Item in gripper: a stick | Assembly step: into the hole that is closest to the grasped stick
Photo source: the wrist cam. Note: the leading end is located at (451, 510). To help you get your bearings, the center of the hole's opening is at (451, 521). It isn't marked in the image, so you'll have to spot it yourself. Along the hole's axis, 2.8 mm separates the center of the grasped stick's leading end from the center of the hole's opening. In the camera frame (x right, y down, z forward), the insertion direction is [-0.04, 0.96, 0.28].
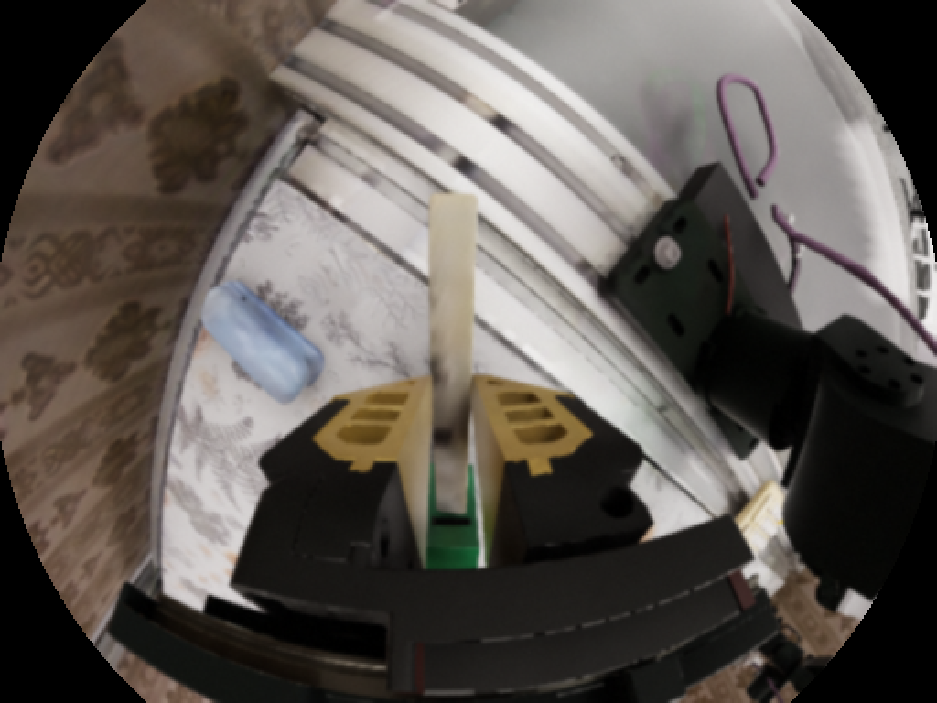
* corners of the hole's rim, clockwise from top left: (434, 517), (468, 518), (468, 525), (434, 524)
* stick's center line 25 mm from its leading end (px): (451, 475)
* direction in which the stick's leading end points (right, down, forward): [-0.03, 0.91, 0.42]
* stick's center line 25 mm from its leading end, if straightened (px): (452, 469)
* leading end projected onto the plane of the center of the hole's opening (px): (451, 515)
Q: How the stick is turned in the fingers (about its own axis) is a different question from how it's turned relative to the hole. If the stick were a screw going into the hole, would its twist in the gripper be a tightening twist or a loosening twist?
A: It would be a tightening twist of 10 degrees.
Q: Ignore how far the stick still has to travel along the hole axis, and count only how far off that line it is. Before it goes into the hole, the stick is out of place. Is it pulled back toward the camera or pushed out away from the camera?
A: Pushed out
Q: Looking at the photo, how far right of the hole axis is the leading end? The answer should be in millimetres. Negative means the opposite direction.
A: 0.0
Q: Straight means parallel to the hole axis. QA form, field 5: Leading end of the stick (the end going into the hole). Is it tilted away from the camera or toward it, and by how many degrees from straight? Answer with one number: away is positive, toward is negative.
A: 8°
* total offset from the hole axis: 4.4 mm
